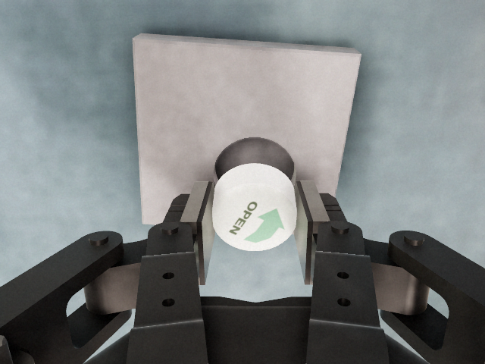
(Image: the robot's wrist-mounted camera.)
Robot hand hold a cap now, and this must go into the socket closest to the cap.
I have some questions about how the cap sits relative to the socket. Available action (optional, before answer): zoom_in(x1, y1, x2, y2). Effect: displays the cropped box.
zoom_in(160, 50, 340, 230)
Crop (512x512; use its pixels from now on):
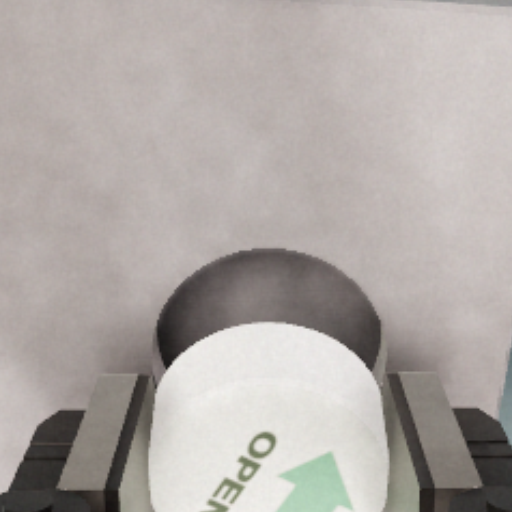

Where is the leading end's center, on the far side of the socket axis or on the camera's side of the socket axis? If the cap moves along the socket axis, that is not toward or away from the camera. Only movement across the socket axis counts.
far side

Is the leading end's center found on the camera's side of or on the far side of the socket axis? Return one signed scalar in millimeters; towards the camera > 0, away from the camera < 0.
-6
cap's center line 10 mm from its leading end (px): (268,466)
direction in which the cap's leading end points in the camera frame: [0.02, -0.56, 0.83]
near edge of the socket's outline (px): (270,248)

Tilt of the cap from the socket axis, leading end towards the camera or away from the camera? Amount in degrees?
7° towards
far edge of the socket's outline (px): (267,460)
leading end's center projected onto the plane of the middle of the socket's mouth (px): (268,398)
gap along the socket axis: 7 mm
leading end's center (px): (267,421)
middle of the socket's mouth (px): (268,359)
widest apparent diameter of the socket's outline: 234 px
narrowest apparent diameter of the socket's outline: 211 px
